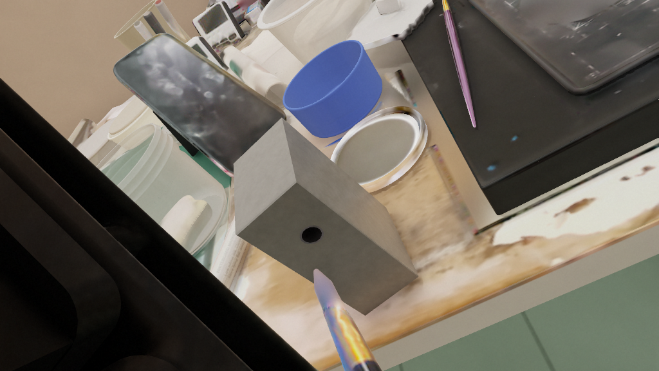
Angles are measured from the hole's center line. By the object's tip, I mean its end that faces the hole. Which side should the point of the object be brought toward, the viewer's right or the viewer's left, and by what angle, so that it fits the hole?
The viewer's right, 7°
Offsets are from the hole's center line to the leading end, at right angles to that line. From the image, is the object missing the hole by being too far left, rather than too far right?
Yes
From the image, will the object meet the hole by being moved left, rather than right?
No
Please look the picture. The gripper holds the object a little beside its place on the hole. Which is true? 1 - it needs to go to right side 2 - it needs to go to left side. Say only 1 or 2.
1
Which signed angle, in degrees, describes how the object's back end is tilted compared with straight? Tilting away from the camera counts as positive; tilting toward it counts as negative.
-11°
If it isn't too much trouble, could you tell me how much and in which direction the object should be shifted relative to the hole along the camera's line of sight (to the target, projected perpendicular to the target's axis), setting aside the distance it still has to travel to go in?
7.5 mm away from the camera
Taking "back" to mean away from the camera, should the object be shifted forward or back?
back
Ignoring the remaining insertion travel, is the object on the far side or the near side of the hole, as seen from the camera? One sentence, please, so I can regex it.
It is on the near side.
